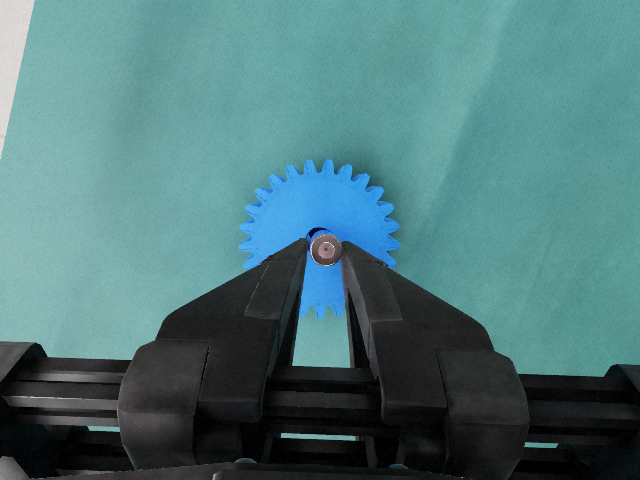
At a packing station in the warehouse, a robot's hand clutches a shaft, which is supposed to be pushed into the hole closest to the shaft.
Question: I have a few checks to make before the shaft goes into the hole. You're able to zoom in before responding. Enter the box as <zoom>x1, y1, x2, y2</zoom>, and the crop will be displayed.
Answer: <zoom>260, 200, 360, 300</zoom>
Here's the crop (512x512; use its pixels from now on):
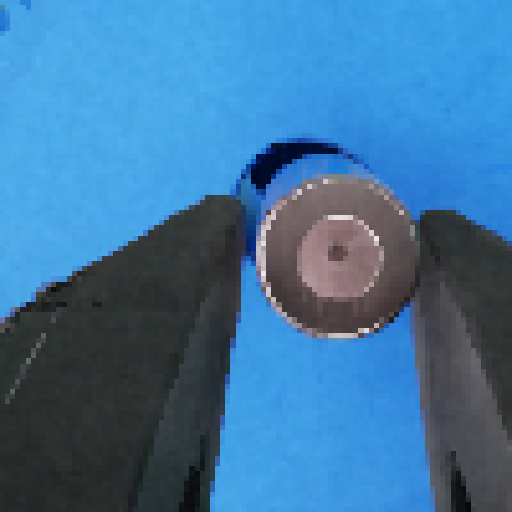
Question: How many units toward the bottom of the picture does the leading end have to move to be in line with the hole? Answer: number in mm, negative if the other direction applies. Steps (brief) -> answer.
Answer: Leading end at [323, 215], hole at [305, 211]
Gap along the axis ≈ 3.6 mm
Pushed straight in, it lands at [322, 210]
Its miss has a component of 1.4 px toward the top of the picture
Scale that way ≈ 10.12 px/mm
Offset = 1.4 / 10.12 = 0.1 mm
=> 0.1
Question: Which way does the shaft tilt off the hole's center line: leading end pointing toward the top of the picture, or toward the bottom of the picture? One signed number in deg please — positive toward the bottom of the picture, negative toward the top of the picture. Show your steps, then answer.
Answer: Leading end at [323, 215]
50 mm back along its center line: [339, 258]
If it were straight, that would be at [337, 321]
The difference has a component of 63.2 px toward the top of the picture
At about 13.8 px/mm, that's 63.2 / 13.8 = 4.6 mm
Its rear end leans asin(4.6 / 50) = 5° that way, so its leading end points toward the bottom of the picture
=> 5
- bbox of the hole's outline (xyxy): [236, 143, 374, 279]
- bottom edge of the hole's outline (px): [305, 280]
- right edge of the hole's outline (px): [375, 211]
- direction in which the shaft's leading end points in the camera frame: [-0.01, -0.05, 1.00]
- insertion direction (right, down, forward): [-0.01, -0.15, 0.99]
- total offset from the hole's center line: 1.7 mm
